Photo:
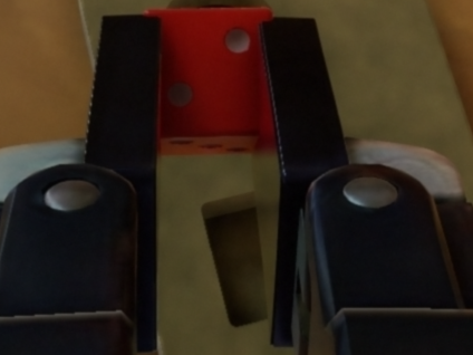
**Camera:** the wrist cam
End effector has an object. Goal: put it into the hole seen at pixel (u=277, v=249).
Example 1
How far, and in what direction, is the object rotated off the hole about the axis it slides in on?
12.6 degrees clockwise
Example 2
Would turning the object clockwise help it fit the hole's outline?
No.
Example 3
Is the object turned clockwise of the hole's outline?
Yes.
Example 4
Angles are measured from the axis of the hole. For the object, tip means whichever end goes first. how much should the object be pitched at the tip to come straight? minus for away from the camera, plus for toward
+9.6°
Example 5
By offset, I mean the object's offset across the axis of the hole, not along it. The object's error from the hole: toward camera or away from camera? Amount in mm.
Away from camera, 10.3 mm.
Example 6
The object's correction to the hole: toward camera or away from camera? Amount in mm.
Toward camera, 10.3 mm.
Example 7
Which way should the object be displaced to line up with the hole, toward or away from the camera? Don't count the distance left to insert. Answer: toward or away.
toward
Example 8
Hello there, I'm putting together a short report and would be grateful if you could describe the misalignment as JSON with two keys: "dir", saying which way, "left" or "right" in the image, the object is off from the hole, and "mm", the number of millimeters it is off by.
{"dir": "left", "mm": 12.9}
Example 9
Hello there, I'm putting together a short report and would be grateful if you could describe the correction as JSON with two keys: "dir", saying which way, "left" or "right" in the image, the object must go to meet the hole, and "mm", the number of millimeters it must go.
{"dir": "right", "mm": 12.9}
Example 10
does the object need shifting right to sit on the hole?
yes
